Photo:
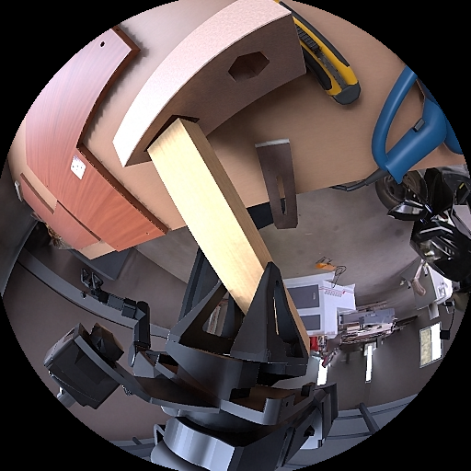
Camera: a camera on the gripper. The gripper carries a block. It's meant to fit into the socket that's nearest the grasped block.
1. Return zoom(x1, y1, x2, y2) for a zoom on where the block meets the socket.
zoom(100, 80, 320, 300)
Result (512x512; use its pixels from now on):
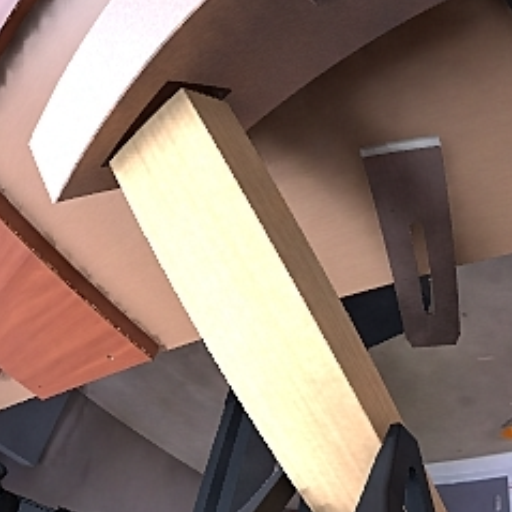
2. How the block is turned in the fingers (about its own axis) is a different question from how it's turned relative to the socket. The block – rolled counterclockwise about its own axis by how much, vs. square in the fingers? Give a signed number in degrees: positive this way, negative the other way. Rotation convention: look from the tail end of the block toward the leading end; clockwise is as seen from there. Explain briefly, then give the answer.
Across its leading end, its midline runs from (134, 162) to (206, 94)
Square in the fingers, that would run from (139, 162) to (200, 93)
So it's rolled about 9° clockwise
Answer: -9
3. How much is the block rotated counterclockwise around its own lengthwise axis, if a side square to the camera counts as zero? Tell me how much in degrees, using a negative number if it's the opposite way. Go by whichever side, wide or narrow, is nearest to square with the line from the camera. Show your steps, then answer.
Across its leading end, its midline runs from (134, 162) to (206, 94)
Square to the camera, that would run from (119, 157) to (216, 104)
So it's rolled about 30° counterclockwise
Answer: +30
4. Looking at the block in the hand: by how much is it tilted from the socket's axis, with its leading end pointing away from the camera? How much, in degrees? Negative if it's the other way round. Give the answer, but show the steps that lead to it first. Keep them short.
If it were straight, the block would be seen about 62° from end-on
It's seen about 61° from end-on
Its tail end leans 62 - 61 = 1° towards the camera, so its leading end points away from the camera
Answer: +1
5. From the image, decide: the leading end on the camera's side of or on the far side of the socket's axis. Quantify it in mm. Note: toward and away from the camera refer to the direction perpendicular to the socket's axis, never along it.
Far side, 2.2 mm
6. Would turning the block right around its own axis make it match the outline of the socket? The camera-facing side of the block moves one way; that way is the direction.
No
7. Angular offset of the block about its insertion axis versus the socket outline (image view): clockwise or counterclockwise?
clockwise
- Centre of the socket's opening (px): (164, 126)
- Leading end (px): (167, 129)
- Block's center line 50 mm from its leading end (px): (231, 246)
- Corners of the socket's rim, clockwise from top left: (167, 80), (233, 89), (163, 159), (99, 167)
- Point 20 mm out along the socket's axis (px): (188, 170)
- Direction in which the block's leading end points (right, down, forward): [-0.48, -0.85, -0.20]
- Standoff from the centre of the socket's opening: 0.6 mm
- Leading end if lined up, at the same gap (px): (165, 127)
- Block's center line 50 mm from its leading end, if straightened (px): (231, 246)
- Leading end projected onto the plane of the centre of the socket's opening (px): (166, 128)
